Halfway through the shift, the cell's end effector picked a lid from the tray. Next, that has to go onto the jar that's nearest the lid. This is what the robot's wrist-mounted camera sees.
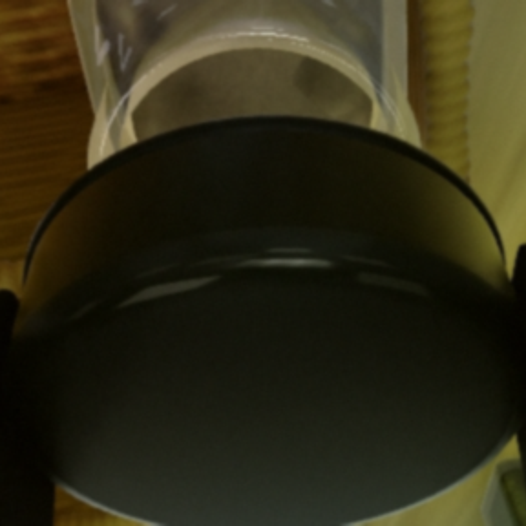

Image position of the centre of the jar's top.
x=257, y=187
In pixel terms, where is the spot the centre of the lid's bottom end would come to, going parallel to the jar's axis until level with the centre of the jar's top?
x=260, y=198
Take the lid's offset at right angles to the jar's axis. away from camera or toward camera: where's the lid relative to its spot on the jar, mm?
away from camera, 1.5 mm
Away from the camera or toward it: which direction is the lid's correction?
Toward the camera.
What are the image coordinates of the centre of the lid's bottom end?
x=267, y=307
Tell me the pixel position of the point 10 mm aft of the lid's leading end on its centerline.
x=272, y=398
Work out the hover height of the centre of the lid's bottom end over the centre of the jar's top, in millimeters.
18.3 mm
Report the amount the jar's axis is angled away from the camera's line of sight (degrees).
33°
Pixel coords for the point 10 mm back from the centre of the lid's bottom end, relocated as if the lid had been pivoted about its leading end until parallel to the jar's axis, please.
x=273, y=388
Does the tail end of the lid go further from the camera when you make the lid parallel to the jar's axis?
no
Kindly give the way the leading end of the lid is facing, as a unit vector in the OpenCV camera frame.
[-0.05, -0.73, 0.68]
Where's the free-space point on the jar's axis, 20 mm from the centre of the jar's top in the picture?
x=265, y=307
